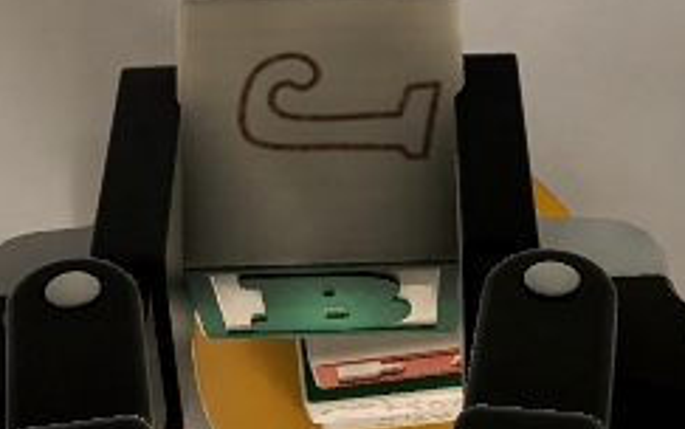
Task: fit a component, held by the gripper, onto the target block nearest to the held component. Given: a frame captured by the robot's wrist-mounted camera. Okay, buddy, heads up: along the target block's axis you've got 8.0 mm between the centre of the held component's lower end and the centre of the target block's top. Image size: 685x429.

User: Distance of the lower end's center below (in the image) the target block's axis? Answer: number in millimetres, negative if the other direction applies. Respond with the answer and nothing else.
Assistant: -0.3

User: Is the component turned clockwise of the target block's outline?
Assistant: Yes.

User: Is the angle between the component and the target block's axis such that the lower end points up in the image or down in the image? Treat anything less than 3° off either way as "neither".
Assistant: Down

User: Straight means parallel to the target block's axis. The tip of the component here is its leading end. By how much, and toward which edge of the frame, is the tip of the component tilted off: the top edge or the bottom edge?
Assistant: 7.8° toward the bottom edge
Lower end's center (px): (330, 215)
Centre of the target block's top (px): (415, 229)
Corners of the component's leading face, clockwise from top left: (203, 99), (452, 92), (462, 335), (202, 342)
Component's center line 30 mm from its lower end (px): (320, 124)
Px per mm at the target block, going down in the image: 8.0
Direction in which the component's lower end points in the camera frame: [0.02, 0.33, 0.94]
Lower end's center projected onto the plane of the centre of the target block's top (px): (331, 226)
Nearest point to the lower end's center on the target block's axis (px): (417, 217)
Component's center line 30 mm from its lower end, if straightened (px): (323, 162)
